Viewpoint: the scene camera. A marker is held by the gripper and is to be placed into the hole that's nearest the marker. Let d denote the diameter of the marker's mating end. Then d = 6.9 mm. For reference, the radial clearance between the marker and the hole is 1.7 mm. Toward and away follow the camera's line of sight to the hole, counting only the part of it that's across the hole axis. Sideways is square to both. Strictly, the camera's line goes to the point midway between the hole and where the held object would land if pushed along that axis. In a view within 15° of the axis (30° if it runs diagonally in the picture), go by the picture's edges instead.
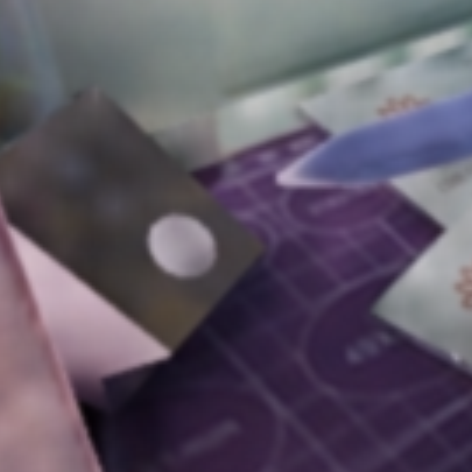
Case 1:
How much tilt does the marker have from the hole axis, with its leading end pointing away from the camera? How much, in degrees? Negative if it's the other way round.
-1
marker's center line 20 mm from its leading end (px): (384, 150)
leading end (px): (281, 179)
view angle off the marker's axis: 38°
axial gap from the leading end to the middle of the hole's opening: 0.0349 m
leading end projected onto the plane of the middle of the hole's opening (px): (161, 240)
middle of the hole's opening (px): (183, 246)
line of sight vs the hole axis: 29°
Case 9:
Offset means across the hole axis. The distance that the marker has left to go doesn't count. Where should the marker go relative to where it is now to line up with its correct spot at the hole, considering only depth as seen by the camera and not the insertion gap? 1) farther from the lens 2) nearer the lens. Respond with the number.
1
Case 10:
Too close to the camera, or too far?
Too close.
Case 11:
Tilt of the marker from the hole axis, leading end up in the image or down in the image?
up
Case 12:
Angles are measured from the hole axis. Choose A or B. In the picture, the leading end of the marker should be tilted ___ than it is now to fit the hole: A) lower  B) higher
A
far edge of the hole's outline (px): (209, 233)
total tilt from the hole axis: 6°
